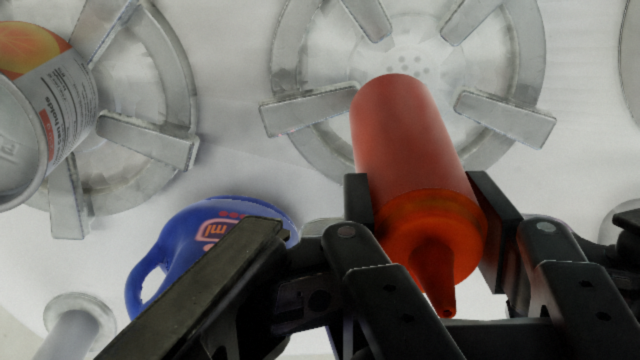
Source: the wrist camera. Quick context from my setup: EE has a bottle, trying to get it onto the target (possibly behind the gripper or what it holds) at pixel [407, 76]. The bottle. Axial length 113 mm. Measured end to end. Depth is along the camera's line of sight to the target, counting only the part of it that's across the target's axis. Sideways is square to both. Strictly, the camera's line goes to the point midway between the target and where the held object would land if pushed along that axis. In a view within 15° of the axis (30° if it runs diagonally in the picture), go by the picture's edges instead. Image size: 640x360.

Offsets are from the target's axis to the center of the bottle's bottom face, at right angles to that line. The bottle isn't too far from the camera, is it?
Yes, it is.

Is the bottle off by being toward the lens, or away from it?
Away from the lens, 1 mm.

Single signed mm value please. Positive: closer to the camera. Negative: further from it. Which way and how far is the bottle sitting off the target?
-1

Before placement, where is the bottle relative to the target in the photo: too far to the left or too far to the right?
It's too far to the left.

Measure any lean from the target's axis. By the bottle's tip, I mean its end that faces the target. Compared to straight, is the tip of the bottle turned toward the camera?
Yes

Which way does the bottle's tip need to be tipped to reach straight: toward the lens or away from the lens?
Away from the lens, by 8°.

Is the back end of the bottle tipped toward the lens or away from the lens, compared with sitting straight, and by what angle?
Away from the lens, 8°
